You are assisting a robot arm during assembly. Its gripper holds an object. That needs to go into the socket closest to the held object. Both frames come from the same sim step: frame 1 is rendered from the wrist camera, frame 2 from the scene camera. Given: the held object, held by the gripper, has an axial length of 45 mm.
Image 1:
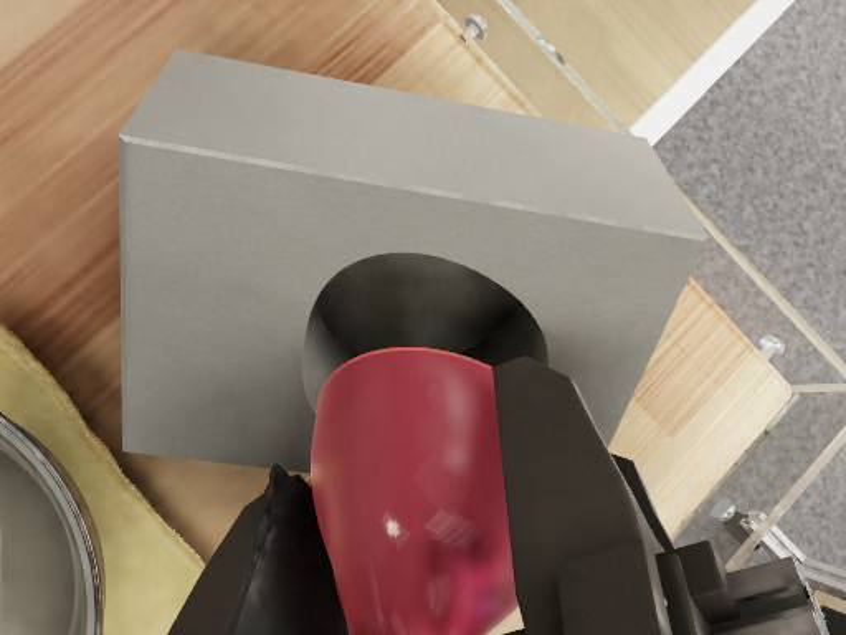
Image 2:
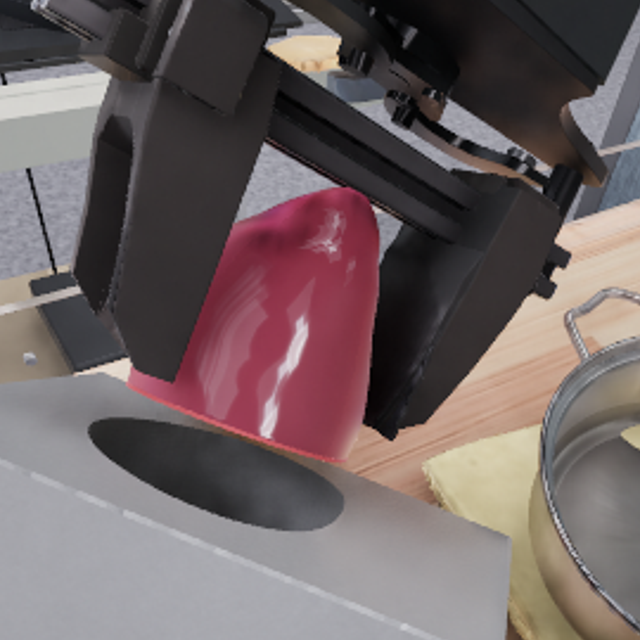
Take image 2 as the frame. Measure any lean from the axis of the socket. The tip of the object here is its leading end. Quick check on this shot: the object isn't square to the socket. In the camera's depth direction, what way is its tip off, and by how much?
Toward the camera, 9°
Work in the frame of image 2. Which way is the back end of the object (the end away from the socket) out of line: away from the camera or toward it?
Away from the camera
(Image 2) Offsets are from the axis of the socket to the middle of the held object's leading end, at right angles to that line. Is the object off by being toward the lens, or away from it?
Away from the lens, 10.2 mm.
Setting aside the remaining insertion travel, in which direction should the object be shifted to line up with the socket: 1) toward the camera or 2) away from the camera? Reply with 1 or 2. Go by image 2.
1
